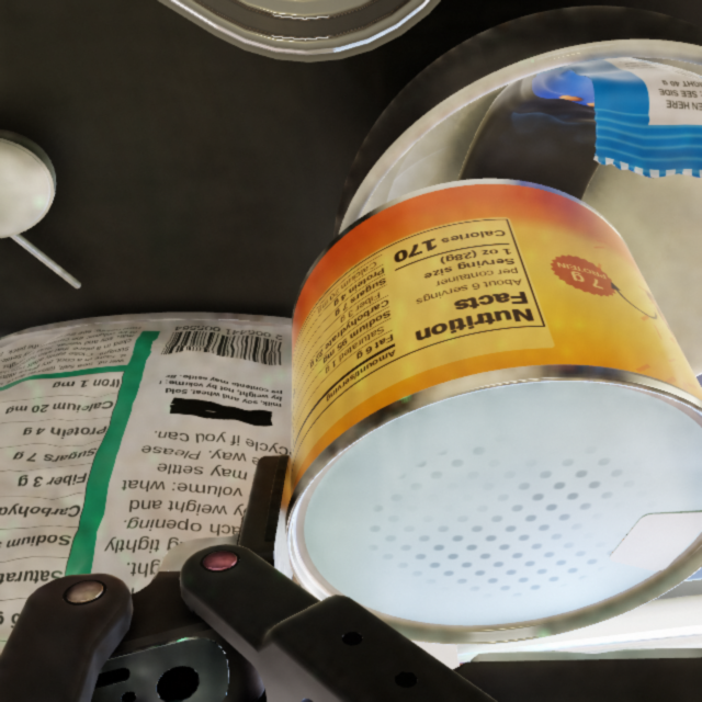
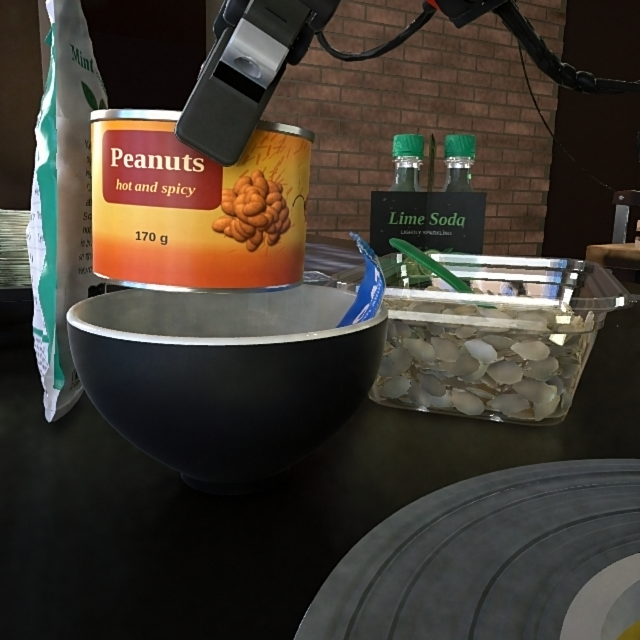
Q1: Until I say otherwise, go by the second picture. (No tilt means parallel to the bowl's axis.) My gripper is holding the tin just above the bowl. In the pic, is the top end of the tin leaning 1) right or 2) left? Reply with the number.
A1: 1

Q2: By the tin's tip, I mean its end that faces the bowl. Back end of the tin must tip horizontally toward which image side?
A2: Left

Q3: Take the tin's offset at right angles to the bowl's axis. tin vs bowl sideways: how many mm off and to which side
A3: 12.1 mm, left

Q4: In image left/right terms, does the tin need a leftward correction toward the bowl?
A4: No

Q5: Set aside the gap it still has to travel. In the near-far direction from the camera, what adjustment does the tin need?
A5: Move it nearer the camera.
